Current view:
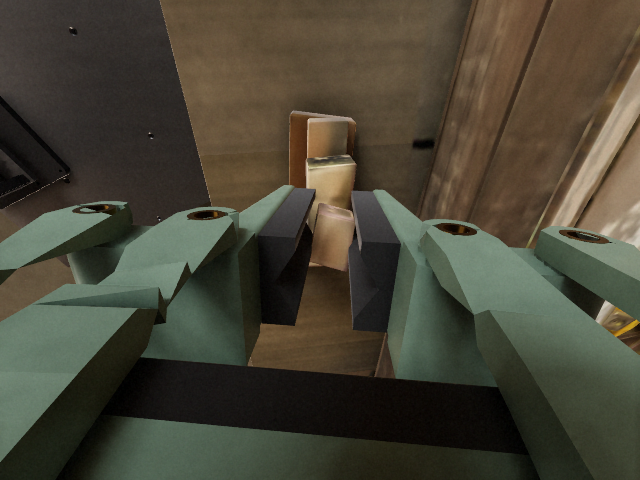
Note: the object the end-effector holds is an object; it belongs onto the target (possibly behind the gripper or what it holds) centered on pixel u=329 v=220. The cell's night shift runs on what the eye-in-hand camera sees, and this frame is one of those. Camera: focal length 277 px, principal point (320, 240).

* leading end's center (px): (332, 230)
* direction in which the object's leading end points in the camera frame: [0.07, -0.40, 0.92]
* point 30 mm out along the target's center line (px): (342, 262)
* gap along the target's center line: 9 mm
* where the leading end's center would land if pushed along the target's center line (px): (329, 220)

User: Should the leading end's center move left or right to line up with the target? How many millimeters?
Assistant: 0 mm

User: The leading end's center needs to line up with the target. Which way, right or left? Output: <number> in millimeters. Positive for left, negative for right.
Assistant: 0

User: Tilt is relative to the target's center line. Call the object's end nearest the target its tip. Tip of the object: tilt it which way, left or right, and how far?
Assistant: 7.3° to the left

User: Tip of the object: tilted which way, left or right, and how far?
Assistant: 7.3° to the right

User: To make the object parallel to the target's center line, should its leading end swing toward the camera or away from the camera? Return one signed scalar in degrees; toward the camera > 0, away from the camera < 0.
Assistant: +10.2

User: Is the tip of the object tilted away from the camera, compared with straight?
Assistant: Yes
